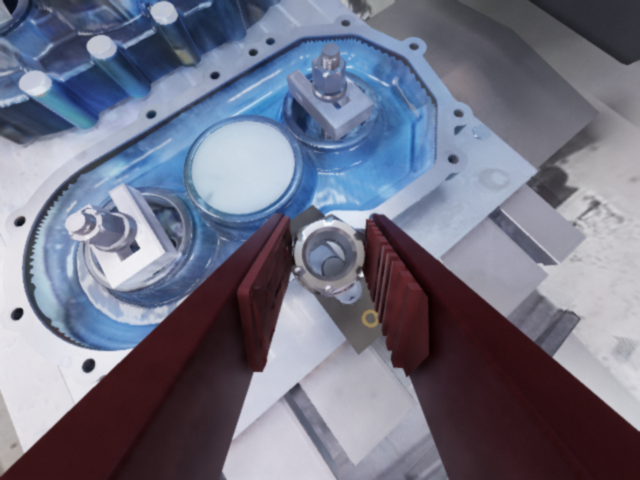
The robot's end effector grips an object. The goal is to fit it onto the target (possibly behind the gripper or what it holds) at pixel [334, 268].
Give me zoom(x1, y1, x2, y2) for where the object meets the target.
zoom(270, 210, 370, 310)
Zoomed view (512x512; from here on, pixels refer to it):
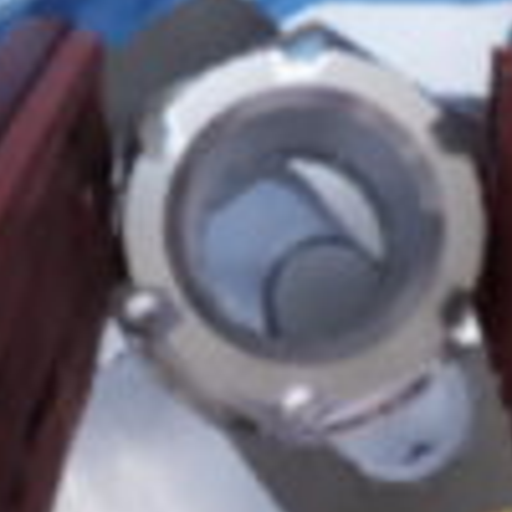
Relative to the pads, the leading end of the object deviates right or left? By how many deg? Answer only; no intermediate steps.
0°
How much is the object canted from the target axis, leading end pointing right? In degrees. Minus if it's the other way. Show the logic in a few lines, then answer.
Leading end at (293, 249)
20 mm back along its center line: (301, 228)
If it were straight, that would be at (299, 210)
The difference has a component of 1.9 px right
At about 14.99 px/mm, that's 1.9 / 14.99 = 0.1 mm
Its top leans asin(0.1 / 20) = 0° that way
So: 0
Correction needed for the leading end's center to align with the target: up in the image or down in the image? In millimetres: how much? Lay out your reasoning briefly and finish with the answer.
Leading end at (293, 249), target at (329, 299)
Gap along the axis ≈ 26.7 mm
Pushed straight on, it lands at (288, 280)
Its miss has a component of 19.1 px up in the image
Scale that way ≈ 9.07 px/mm
Offset = 19.1 / 9.07 = 2.1 mm
So: Down, 2.1 mm
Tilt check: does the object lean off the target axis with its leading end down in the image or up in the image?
Up
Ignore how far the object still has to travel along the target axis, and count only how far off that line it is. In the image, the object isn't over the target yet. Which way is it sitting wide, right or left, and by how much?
Left, 4.5 mm
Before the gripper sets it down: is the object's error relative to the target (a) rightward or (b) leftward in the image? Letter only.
b
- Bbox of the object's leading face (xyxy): [106, 67, 479, 441]
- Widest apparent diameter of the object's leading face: 375 px
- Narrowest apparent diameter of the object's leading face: 371 px
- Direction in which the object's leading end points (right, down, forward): [0.01, 0.16, 0.99]
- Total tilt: 4°
